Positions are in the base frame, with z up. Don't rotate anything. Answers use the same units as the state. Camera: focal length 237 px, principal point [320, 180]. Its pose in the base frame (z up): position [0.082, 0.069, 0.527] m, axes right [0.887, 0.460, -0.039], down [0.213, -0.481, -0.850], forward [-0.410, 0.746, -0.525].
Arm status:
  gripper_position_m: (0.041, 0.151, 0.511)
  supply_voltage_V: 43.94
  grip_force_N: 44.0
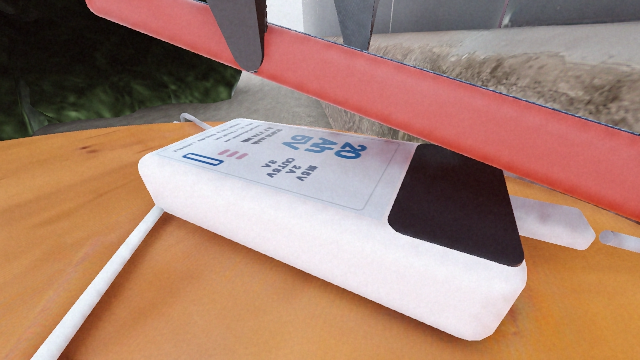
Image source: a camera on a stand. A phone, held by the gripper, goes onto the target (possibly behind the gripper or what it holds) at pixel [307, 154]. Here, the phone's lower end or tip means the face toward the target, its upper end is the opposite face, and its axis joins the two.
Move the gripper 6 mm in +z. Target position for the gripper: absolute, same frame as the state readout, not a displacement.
(0.041, 0.151, 0.517)
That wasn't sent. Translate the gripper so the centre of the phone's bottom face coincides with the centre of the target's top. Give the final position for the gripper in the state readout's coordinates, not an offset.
(0.019, 0.147, 0.484)
